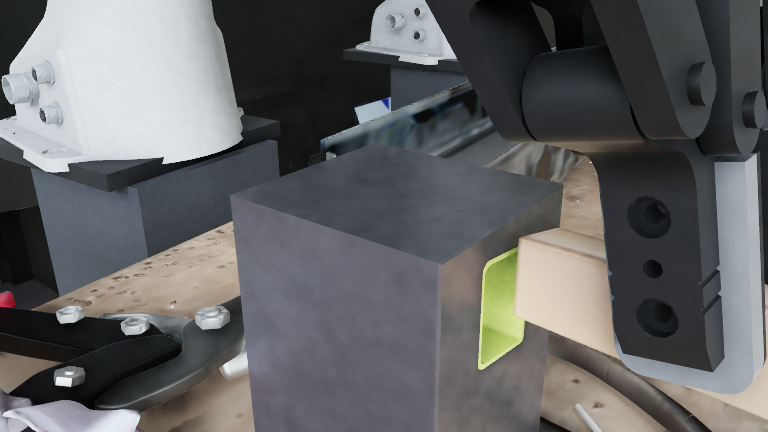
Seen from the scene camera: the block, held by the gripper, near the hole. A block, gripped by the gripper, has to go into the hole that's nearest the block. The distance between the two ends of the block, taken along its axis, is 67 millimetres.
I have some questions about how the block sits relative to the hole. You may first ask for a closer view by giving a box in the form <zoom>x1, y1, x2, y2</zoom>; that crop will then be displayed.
<zoom>340, 42, 730, 432</zoom>
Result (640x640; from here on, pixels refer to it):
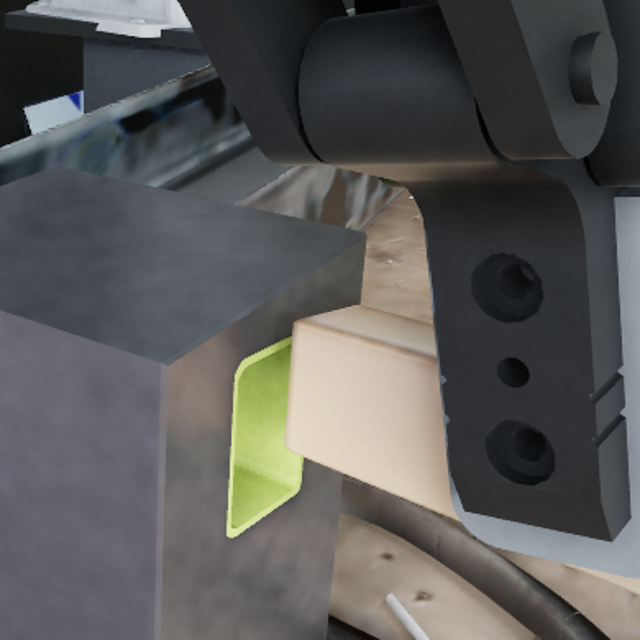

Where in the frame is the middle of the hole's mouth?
x=271, y=433

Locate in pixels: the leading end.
x=313, y=374

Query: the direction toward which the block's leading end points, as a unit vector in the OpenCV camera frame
[-0.72, -0.25, 0.65]

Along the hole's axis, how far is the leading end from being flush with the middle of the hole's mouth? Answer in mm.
5 mm

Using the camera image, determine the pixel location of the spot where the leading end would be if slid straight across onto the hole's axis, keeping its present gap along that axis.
x=307, y=446

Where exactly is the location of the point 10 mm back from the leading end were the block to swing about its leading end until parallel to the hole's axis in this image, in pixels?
x=388, y=397

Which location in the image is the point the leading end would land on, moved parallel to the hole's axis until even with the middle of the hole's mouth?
x=275, y=362

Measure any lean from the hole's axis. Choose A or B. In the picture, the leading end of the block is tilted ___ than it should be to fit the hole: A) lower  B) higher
B

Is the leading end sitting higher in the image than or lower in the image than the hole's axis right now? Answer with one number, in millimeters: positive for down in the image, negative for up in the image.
-9

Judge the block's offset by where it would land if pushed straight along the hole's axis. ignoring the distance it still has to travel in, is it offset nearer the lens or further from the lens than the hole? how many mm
nearer the lens, 6 mm

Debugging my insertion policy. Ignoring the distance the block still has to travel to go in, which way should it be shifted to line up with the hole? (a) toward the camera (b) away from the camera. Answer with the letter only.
b

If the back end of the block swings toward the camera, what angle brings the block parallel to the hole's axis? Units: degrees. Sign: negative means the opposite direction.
-5
